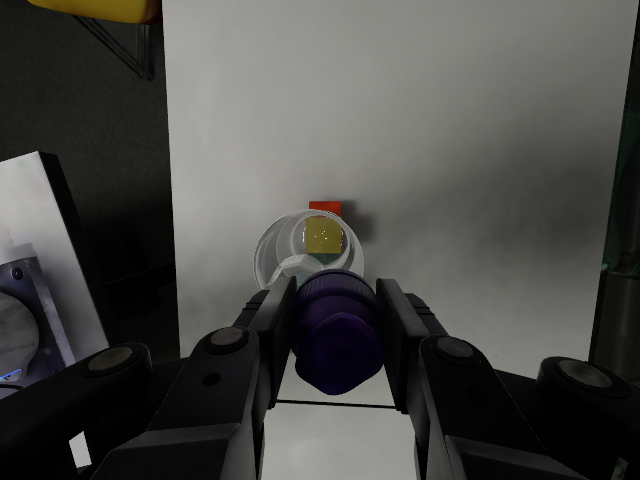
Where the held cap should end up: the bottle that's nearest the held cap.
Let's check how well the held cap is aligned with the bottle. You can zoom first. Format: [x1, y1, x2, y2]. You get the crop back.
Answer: [200, 190, 430, 420]
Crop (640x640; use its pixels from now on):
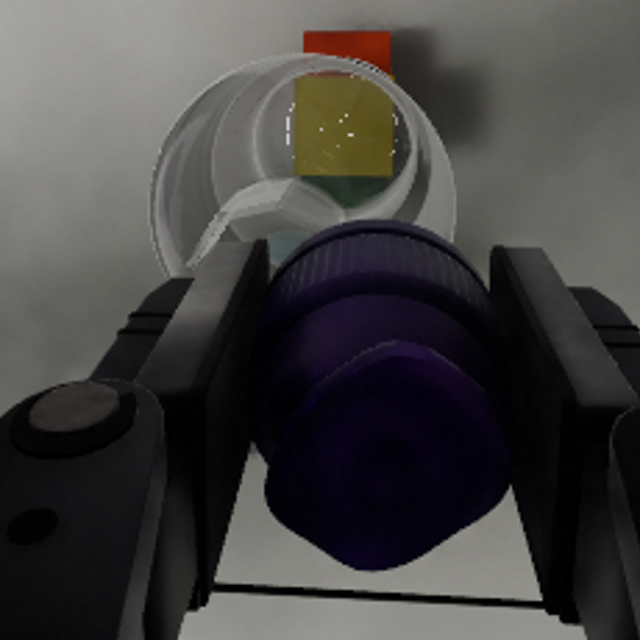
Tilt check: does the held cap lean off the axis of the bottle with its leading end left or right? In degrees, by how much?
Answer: Left, 2 deg
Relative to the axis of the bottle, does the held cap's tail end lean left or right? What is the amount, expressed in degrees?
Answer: Right, 2 deg
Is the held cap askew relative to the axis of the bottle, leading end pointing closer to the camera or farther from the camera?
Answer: Closer
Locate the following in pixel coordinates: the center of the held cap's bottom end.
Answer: [377, 331]
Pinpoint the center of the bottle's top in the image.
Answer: [267, 284]
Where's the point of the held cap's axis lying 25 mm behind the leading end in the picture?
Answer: [379, 450]
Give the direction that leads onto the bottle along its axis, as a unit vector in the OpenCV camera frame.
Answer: [0.06, -0.11, 0.99]
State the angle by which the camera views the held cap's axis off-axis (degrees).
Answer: 28 deg
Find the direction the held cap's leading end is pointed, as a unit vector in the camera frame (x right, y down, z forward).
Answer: [0.05, -0.21, 0.98]
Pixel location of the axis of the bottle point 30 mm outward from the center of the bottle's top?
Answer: [227, 368]
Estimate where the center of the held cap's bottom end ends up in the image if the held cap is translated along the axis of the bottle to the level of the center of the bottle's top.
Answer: [376, 296]
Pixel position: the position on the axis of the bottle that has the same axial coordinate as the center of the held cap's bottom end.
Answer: [251, 317]
